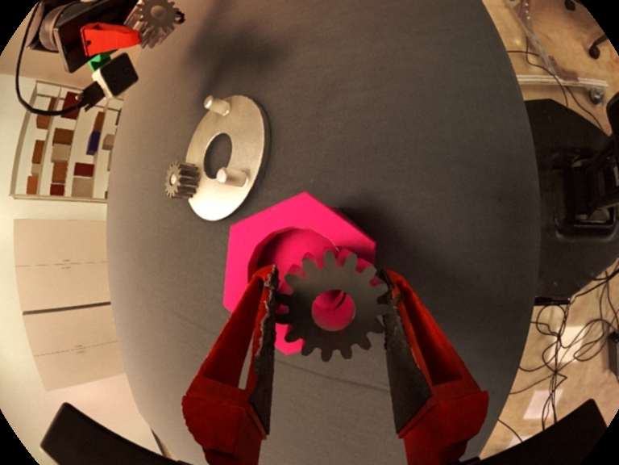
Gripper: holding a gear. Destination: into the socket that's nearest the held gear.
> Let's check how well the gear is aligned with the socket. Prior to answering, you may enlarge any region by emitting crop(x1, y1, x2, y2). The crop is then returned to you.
crop(170, 110, 490, 430)
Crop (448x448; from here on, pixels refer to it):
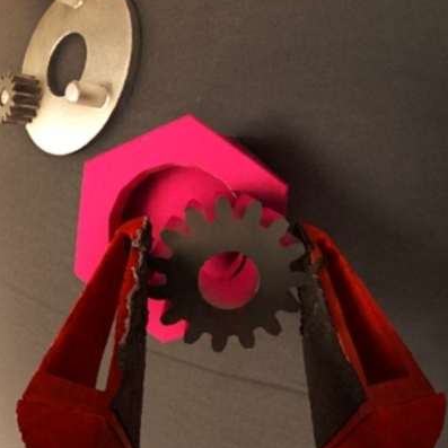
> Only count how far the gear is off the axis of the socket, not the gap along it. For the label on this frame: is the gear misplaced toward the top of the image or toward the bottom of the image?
Bottom
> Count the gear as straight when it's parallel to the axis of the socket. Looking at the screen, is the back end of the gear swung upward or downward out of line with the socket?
downward
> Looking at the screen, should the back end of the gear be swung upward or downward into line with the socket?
upward
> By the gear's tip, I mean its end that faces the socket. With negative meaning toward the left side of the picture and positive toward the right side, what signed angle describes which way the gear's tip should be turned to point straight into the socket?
+3.5°
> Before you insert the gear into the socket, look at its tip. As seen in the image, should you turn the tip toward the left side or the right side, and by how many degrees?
The right side, 3.5 degrees
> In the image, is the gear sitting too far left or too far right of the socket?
Right
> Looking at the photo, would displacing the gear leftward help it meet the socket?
Yes
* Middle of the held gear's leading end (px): (223, 256)
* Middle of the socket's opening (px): (175, 234)
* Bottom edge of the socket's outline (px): (176, 301)
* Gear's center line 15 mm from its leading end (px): (226, 269)
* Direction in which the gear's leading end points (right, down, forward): [0.02, 0.01, 1.00]
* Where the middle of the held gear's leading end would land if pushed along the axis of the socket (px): (223, 255)
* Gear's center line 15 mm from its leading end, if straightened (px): (222, 267)
